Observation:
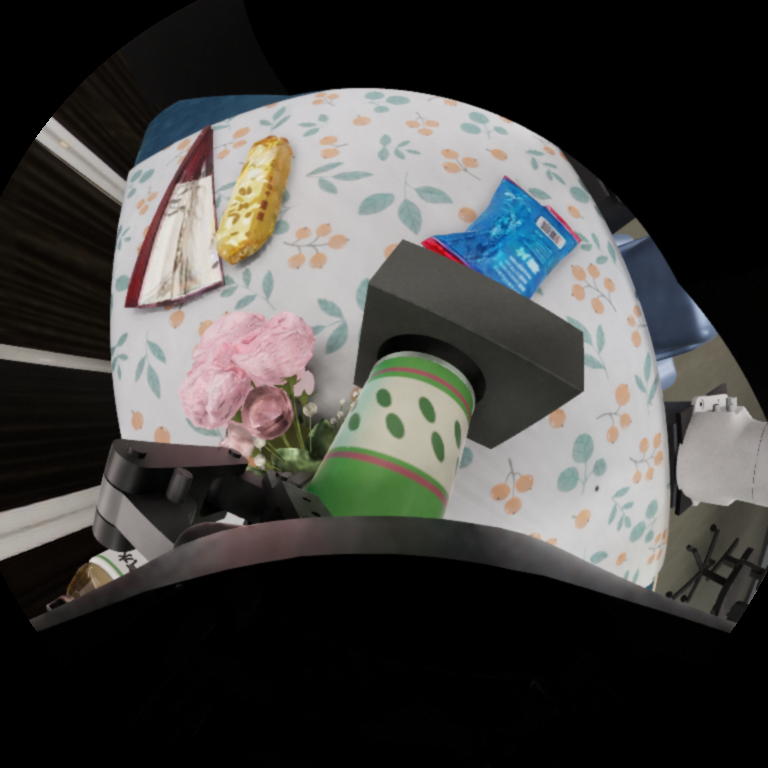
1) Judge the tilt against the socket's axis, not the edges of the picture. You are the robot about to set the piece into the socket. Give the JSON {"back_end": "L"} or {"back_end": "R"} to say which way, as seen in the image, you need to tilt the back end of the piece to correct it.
{"back_end": "L"}
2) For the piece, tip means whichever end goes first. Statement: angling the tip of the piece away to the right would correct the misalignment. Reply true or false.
true
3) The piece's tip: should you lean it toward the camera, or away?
toward
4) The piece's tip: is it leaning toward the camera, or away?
away
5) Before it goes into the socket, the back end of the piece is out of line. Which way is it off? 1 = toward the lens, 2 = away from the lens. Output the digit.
1
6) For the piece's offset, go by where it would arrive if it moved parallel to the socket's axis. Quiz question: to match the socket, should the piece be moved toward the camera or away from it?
Toward it
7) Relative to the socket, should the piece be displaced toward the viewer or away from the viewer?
Toward the viewer
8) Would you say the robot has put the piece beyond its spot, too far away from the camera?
Yes
